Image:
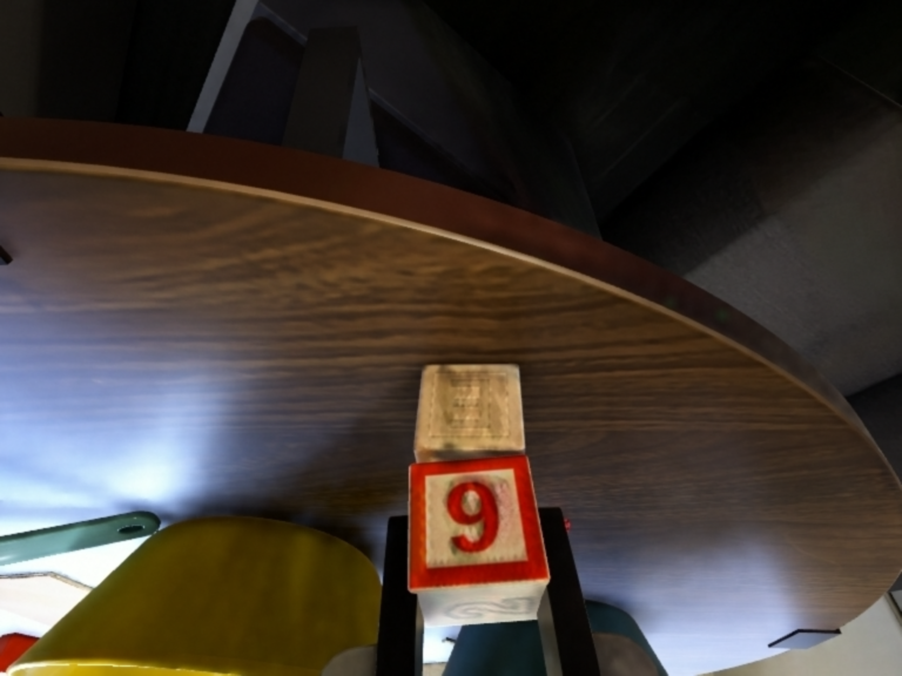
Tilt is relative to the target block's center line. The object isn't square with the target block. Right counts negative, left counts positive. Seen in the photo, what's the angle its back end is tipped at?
-5°
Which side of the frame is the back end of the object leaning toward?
Right
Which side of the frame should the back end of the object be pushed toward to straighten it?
Left
